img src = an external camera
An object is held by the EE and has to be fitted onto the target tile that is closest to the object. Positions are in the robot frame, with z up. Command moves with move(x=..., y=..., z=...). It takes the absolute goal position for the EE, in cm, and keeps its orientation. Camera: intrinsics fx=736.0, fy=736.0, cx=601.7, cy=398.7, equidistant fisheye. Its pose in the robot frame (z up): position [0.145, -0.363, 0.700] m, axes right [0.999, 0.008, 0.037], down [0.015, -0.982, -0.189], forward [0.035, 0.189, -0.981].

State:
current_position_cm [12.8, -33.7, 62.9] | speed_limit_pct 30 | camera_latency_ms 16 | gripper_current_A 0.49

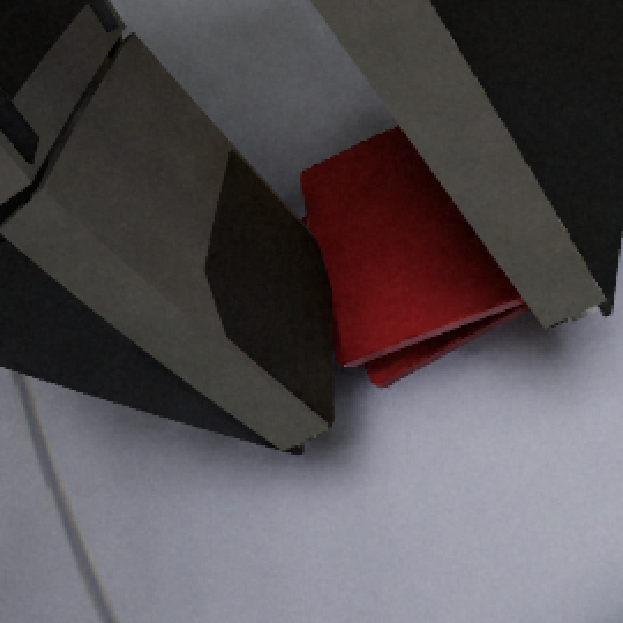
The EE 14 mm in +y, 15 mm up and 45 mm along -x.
move(x=8.3, y=-32.3, z=64.4)
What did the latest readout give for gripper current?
0.49 A
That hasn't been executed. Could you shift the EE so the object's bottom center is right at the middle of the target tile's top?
move(x=12.7, y=-33.7, z=62.3)
